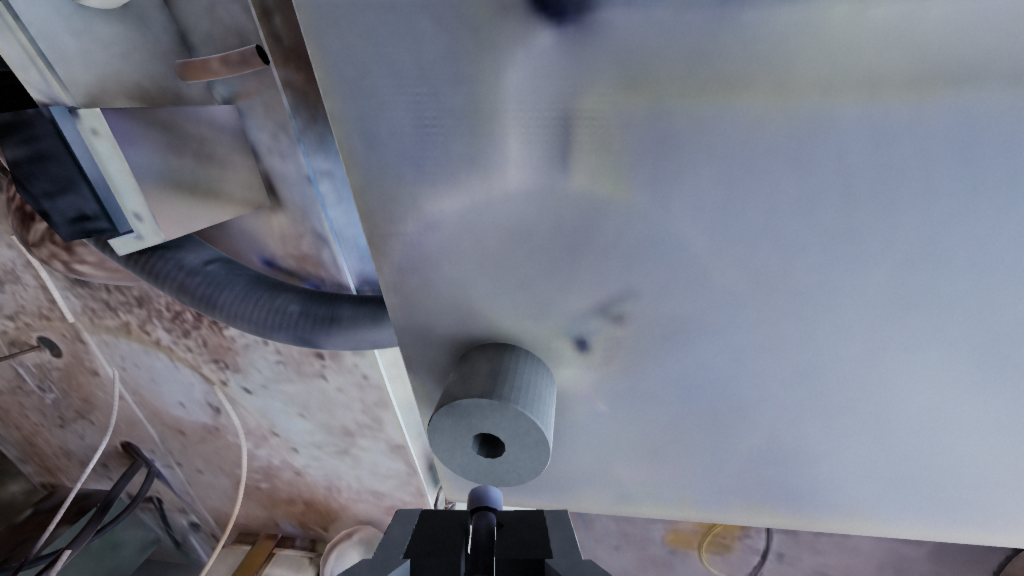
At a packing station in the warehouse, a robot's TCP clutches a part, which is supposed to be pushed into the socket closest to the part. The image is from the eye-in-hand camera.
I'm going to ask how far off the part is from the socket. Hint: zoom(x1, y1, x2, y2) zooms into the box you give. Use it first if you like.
zoom(390, 336, 630, 576)
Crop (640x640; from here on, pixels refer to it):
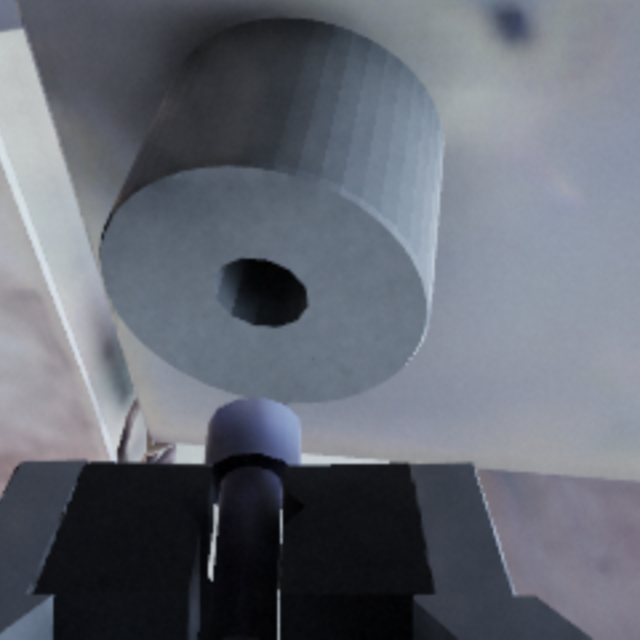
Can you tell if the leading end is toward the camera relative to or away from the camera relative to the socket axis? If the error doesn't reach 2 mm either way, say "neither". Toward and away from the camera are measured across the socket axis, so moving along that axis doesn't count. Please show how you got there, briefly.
Leading end at x=254, y=428, socket at x=260, y=293
Gap along the axis ≈ 15.4 mm
Pushed straight in, it lands at x=289, y=281
Its miss has a component of 18.9 px toward the camera
Scale that way ≈ 6.84 px/mm
Offset = 18.9 / 6.84 = 2.8 mm
Final answer: Toward
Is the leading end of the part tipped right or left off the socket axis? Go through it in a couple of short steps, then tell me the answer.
Leading end at x=254, y=428
10 mm back along its center line: x=247, y=552
If it were straight, that would be at x=225, y=552
The difference has a component of 21.1 px right
At about 13.19 px/mm, that's 21.1 / 13.19 = 1.6 mm
Its rear end leans asin(1.6 / 10) = 9° that way, so its leading end points left
Final answer: Left
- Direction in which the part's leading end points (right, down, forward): [-0.01, -0.43, 0.90]
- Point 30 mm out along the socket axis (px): x=171, y=629
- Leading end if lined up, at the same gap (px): x=221, y=439
